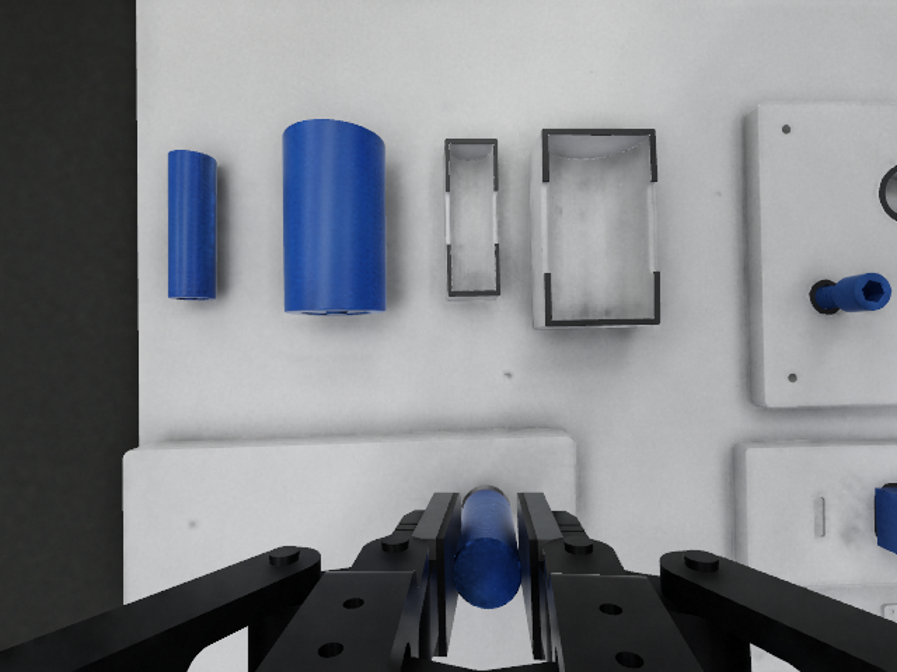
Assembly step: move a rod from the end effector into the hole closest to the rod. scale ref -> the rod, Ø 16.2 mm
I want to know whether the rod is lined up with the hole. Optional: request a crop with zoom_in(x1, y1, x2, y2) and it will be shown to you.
zoom_in(420, 450, 590, 620)
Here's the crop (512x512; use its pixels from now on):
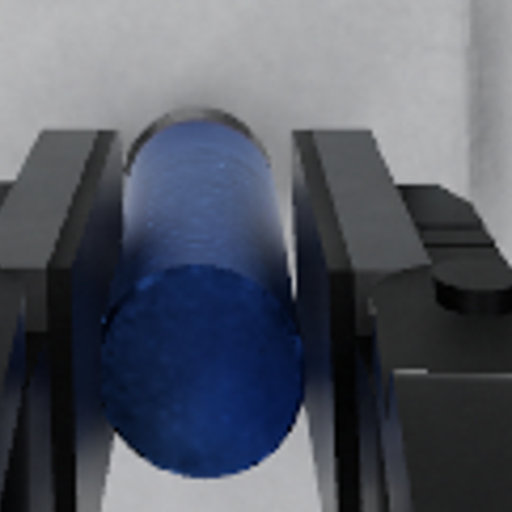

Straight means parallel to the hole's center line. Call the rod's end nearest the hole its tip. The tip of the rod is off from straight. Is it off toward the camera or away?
away

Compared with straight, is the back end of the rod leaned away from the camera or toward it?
Toward the camera

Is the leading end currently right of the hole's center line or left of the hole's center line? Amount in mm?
Right, 0.3 mm

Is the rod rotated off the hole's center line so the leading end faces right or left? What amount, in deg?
Right, 5°

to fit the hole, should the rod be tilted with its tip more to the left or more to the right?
left
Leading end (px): (201, 190)
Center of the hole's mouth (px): (196, 184)
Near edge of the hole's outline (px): (171, 112)
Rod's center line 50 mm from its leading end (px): (197, 368)
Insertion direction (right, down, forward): [-0.04, 0.01, 1.00]
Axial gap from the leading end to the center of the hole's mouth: 3.9 mm
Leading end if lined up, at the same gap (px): (201, 196)
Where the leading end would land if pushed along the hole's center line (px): (197, 178)
